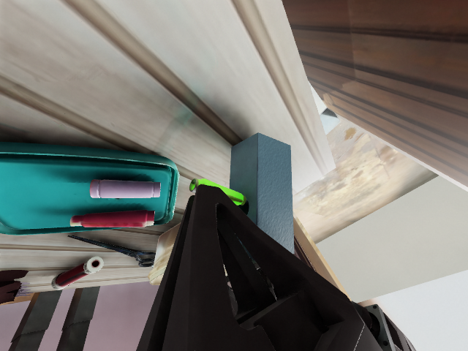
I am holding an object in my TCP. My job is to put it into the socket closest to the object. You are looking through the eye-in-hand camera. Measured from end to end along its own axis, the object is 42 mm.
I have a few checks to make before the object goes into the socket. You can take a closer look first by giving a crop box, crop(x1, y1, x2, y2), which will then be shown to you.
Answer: crop(190, 150, 290, 250)
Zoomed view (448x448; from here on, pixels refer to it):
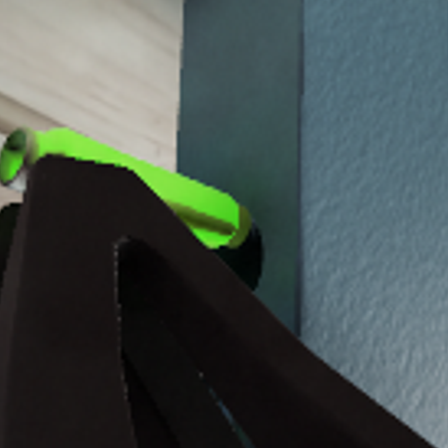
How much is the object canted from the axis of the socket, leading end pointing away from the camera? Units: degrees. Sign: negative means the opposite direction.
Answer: 8
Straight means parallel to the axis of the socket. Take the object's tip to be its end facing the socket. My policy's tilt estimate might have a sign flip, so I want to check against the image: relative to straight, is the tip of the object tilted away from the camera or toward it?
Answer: The tip is tilted away from the camera.
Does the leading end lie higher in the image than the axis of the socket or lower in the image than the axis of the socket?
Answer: higher
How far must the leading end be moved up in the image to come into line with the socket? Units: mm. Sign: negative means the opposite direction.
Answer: -4.8
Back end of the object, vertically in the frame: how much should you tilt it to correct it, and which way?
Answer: 10°, down
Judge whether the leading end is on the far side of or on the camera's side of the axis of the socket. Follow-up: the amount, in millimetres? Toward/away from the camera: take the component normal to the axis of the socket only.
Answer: camera's side, 0.9 mm
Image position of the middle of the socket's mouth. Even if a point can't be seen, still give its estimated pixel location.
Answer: [236, 255]
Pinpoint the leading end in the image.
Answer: [236, 226]
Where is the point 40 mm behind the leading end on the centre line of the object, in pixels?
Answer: [27, 158]
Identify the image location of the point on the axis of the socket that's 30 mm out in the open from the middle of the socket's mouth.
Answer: [70, 249]
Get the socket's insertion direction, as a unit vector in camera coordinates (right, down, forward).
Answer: [0.84, 0.14, 0.53]
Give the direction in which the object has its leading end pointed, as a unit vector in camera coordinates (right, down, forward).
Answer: [0.73, 0.33, 0.60]
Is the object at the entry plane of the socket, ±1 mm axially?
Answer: yes
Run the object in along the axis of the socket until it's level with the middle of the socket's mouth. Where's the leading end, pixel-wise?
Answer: [240, 226]
